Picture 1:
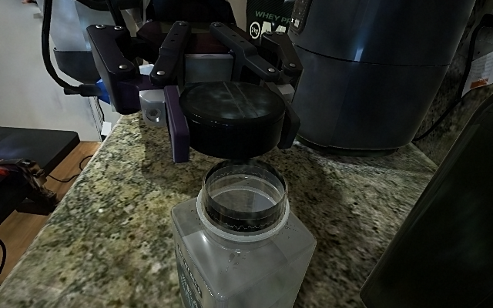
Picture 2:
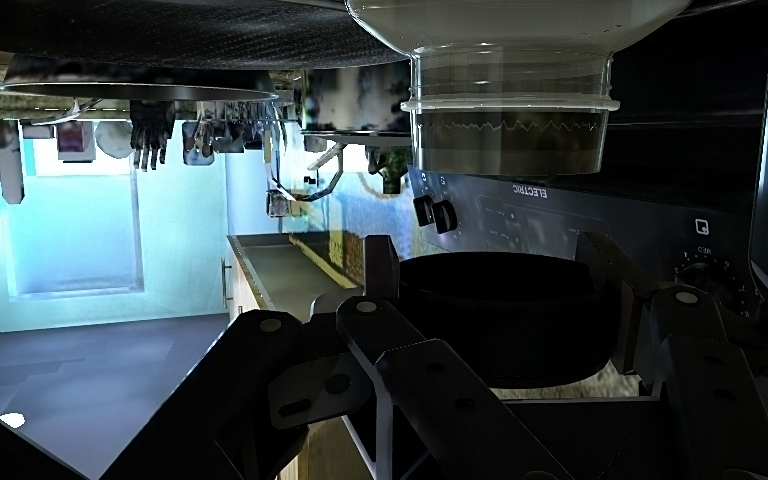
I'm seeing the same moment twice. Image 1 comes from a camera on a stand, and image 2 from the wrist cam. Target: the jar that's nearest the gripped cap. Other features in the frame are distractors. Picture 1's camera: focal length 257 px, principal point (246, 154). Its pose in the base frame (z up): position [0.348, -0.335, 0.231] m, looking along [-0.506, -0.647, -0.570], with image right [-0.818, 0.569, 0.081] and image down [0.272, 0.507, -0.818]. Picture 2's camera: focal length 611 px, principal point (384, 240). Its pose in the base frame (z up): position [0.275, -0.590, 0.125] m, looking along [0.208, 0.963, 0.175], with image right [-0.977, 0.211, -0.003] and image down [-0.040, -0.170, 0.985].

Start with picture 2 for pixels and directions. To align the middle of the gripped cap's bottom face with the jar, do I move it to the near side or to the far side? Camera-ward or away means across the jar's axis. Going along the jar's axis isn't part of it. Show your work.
Picture 2: leading end at (497, 272), jar at (504, 168)
Picture 1: leading end at (231, 130), jar at (245, 181)
Let g be the gap along the axis, d the offset away from picture 2's camera, and s the offset to the right in picture 2
s ≈ -0.8 mm
In picture 2 it looks 25.4 mm out along the axis: 1.0 g - 0.06 d = 25.4
In picture 1 it looks -10.9 mm across the axis (right is positive): 0.61 d + 0.8 s = -10.9
Solving: g = 24.4 mm, d = -16.8 mm
=> far side

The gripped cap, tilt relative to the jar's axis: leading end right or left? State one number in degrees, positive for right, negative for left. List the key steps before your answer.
Leading end at (497, 272)
10 mm back along its center line: (496, 311)
If it were straight, that would be at (495, 311)
The difference has a component of 0.2 px right
At about 4.06 px/mm, that's 0.2 / 4.06 = 0.0 mm
Its tail end leans asin(0.0 / 10) = 0° that way
=> 0

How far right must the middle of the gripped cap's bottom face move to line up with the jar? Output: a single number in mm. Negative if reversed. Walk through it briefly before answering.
Leading end at (497, 272), jar at (504, 168)
Gap along the axis ≈ 24.5 mm
Pushed straight on, it lands at (500, 173)
Its miss has a component of 3.2 px left
Scale that way ≈ 4.01 px/mm
Offset = 3.2 / 4.01 = 0.8 mm
=> 0.8
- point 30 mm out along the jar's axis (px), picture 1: (250, 136)
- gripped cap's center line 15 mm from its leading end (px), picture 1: (232, 106)
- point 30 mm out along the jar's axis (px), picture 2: (500, 278)
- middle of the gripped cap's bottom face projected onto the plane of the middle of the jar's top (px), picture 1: (229, 165)

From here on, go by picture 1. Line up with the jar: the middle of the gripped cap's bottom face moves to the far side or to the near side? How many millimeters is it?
near side, 13.5 mm

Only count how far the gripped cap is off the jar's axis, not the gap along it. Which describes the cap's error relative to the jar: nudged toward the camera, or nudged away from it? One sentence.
It's nudged away from the camera.

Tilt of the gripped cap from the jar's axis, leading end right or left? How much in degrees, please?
0 deg
